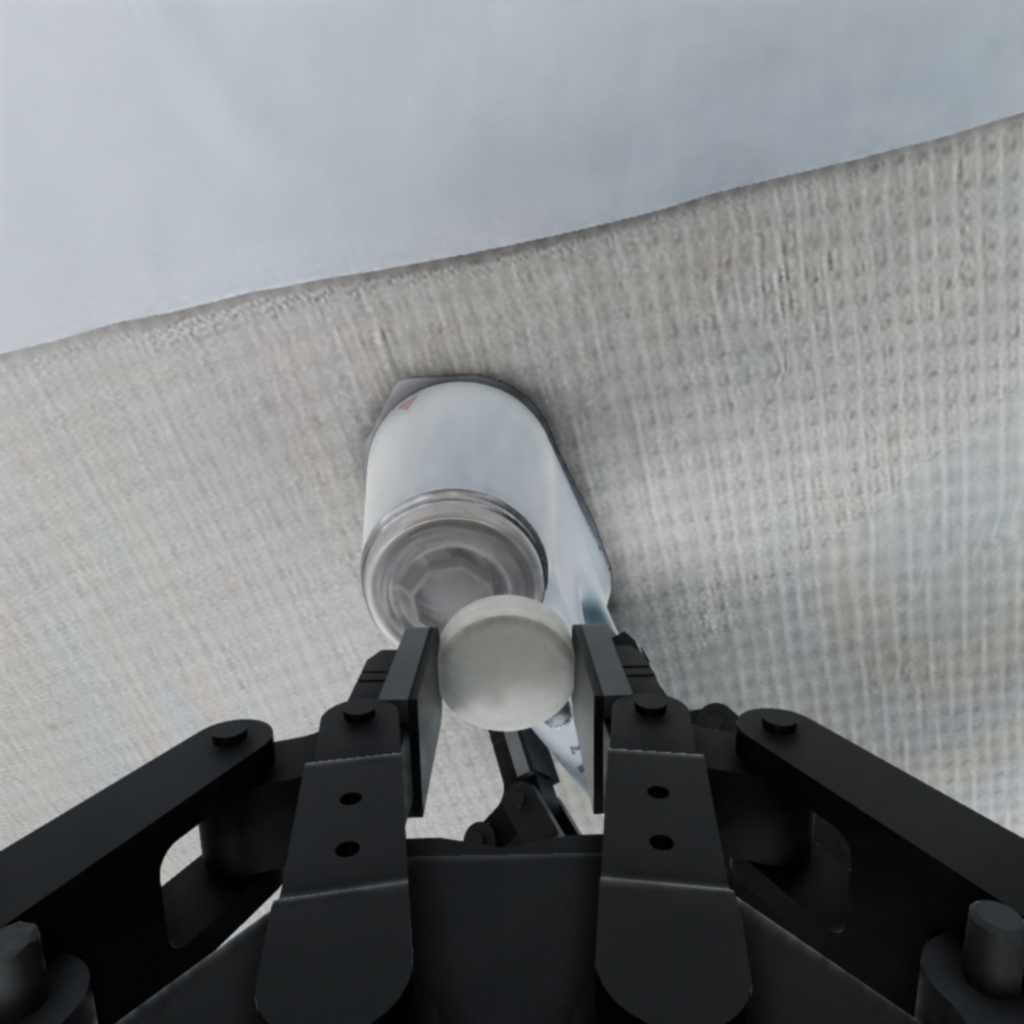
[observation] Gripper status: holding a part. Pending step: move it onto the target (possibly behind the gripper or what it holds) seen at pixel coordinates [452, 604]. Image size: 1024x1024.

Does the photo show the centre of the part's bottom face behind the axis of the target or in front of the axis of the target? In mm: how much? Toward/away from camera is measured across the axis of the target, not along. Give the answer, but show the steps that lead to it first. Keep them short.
Leading end at (505, 653), target at (452, 604)
Gap along the axis ≈ 41.1 mm
Pushed straight on, it lands at (503, 566)
Its miss has a component of 39.9 px toward the viewer
Scale that way ≈ 3.15 px/mm
Offset = 39.9 / 3.15 = 12.7 mm
So: In front, 12.7 mm

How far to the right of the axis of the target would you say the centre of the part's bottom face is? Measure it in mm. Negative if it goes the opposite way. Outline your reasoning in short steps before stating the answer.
Leading end at (505, 653), target at (452, 604)
Gap along the axis ≈ 41.1 mm
Pushed straight on, it lands at (503, 566)
Its miss has a component of 49.6 px to the right
Scale that way ≈ 3.61 px/mm
Offset = 49.6 / 3.61 = 13.7 mm
So: 13.7

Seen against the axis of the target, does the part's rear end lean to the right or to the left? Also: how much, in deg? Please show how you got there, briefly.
Leading end at (505, 653)
10 mm back along its center line: (506, 681)
If it were straight, that would be at (506, 681)
The difference has a component of 0.3 px to the left
At about 4.76 px/mm, that's 0.3 / 4.76 = 0.1 mm
Its rear end leans asin(0.1 / 10) = 1° that way, so its leading end points to the right
So: Left, 1°

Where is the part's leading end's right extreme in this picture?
(573, 655)

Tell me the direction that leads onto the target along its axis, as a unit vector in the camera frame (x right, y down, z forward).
[-0.03, -0.41, 0.91]

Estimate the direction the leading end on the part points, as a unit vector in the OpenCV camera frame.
[-0.02, -0.40, 0.92]

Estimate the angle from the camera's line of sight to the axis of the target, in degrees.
31°
